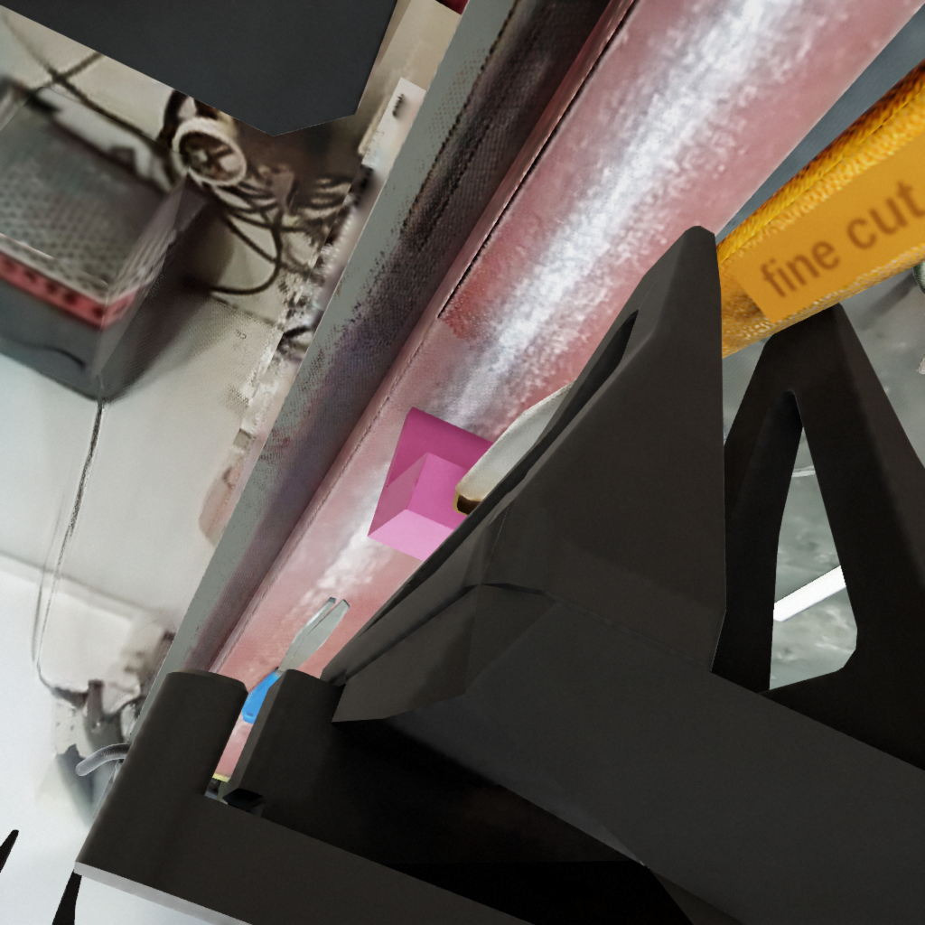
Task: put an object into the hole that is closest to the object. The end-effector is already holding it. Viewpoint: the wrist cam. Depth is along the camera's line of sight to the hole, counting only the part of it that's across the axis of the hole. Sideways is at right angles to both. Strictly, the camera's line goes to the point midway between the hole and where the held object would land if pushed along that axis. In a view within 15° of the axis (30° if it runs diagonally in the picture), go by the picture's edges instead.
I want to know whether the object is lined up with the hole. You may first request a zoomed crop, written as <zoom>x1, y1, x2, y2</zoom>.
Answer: <zoom>340, 360, 550, 570</zoom>
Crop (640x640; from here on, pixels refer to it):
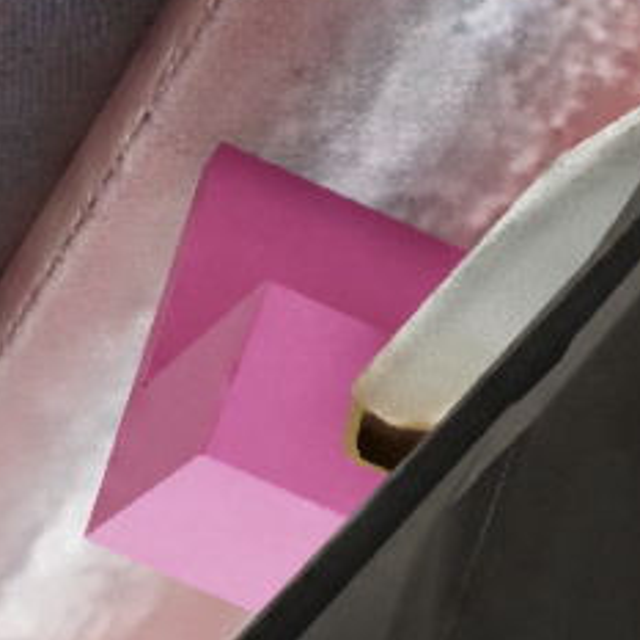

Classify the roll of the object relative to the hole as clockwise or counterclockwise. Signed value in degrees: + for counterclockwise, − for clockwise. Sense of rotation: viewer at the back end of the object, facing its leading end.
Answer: 0

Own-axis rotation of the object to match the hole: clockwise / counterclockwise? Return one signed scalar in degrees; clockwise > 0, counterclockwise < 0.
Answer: 0

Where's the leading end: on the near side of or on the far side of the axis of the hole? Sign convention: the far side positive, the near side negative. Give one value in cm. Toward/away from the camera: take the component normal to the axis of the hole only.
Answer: -0.5

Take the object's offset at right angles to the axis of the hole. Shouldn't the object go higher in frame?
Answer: No

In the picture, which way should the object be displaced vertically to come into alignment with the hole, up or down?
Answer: Down

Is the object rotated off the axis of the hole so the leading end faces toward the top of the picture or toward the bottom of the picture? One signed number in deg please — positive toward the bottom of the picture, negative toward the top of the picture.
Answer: 1

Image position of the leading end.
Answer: x=383, y=412

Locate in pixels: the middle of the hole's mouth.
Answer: x=459, y=456

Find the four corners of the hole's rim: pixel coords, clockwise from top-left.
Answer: x=377, y=372, x=569, y=459, x=541, y=538, x=348, y=452

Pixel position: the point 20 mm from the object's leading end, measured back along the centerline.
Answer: x=456, y=361

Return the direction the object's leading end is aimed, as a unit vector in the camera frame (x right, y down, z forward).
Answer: [-0.30, 0.24, 0.92]

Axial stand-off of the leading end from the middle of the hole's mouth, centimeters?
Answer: 0.2 cm

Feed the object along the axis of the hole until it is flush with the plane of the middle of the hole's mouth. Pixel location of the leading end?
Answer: x=377, y=416
